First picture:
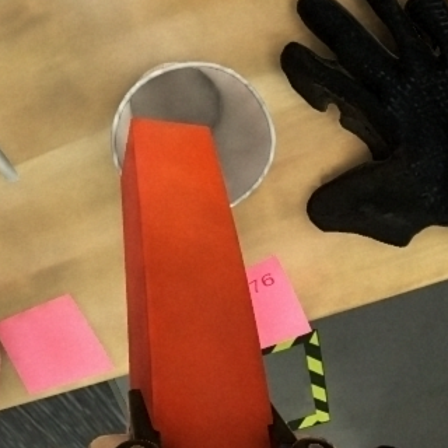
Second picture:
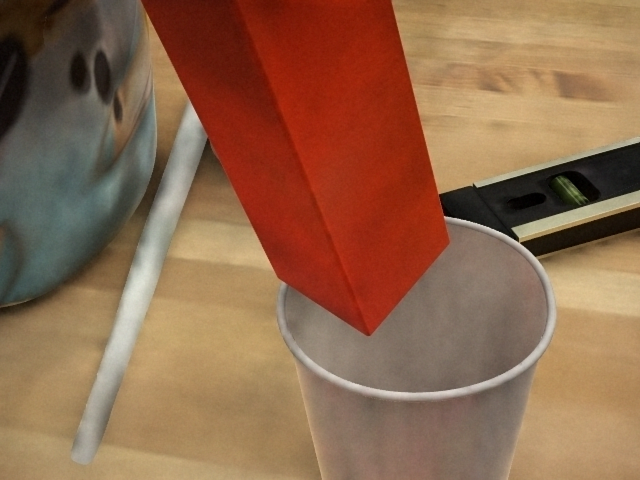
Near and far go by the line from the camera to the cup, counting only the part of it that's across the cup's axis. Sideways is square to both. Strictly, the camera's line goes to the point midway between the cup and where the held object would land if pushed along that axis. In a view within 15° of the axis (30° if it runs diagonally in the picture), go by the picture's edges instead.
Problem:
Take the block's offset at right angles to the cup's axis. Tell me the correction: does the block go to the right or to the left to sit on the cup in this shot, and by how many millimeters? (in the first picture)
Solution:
To the right, 15.7 millimeters
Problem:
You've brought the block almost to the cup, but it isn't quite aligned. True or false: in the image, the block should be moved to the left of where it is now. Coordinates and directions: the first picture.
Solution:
False
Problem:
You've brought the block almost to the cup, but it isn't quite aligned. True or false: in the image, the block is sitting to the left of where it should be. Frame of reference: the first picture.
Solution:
True
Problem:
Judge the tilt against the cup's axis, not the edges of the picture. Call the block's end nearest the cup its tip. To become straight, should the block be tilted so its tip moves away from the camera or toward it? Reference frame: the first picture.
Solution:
It should be tilted so its tip moves away from the camera.
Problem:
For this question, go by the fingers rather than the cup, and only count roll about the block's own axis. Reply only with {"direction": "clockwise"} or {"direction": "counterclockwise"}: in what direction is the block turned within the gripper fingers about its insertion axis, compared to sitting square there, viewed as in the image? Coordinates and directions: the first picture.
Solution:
{"direction": "clockwise"}
